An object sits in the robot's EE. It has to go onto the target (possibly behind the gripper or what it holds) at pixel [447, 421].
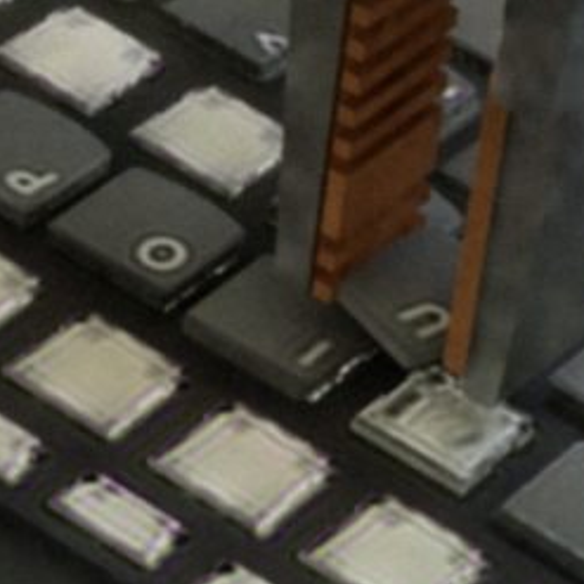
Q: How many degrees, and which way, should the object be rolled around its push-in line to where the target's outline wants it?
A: 17.8° counterclockwise.
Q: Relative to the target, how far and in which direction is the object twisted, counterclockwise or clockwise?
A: It's twisted 17.8° clockwise.
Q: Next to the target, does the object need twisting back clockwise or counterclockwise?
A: counterclockwise
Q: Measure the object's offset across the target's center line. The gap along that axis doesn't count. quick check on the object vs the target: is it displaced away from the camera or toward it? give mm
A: away from the camera, 8 mm
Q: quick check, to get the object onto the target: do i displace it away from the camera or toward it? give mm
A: toward the camera, 8 mm
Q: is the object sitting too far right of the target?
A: no
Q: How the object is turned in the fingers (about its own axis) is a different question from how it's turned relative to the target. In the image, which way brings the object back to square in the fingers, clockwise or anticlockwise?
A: anticlockwise
